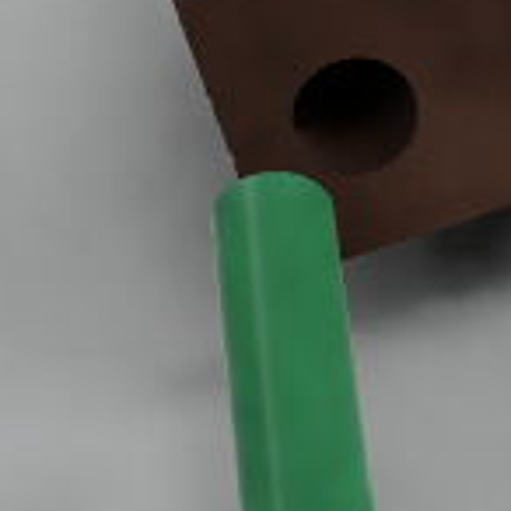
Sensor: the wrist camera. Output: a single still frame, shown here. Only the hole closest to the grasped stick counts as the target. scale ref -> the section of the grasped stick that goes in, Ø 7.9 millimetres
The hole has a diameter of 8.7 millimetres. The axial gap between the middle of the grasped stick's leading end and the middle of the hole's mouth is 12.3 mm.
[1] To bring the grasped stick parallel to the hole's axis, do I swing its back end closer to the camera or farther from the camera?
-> Closer
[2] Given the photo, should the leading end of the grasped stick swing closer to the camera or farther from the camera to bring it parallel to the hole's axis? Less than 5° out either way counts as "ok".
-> Farther
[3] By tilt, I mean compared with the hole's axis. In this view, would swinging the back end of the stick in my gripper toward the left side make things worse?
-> Yes
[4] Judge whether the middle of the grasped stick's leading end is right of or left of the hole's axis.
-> Left
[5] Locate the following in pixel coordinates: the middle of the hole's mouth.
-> (355, 117)
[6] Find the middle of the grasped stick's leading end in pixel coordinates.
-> (272, 216)
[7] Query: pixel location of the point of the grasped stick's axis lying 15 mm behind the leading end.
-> (295, 401)
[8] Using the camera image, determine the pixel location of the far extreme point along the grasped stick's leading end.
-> (286, 256)
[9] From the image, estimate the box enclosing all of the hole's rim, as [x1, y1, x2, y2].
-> [292, 57, 417, 174]
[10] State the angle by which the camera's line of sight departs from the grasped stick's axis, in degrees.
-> 46
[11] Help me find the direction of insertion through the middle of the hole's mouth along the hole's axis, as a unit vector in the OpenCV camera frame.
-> [-0.16, -0.64, 0.75]
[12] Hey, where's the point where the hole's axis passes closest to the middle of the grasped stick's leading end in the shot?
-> (381, 201)
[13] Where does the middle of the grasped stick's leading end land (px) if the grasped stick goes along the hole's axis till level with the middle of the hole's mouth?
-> (253, 131)
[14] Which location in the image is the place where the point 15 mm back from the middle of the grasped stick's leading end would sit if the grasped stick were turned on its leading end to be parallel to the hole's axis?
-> (298, 339)
